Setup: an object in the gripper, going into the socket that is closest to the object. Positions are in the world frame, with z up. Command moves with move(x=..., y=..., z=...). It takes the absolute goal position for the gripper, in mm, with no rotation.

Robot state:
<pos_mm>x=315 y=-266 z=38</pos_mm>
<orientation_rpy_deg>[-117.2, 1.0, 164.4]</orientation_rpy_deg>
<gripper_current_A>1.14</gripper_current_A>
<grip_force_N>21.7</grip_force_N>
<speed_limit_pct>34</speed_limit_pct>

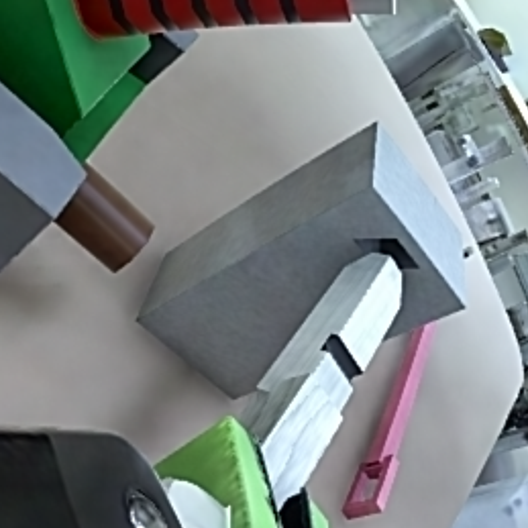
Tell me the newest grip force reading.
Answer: 21.7 N
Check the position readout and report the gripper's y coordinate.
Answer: -266 mm
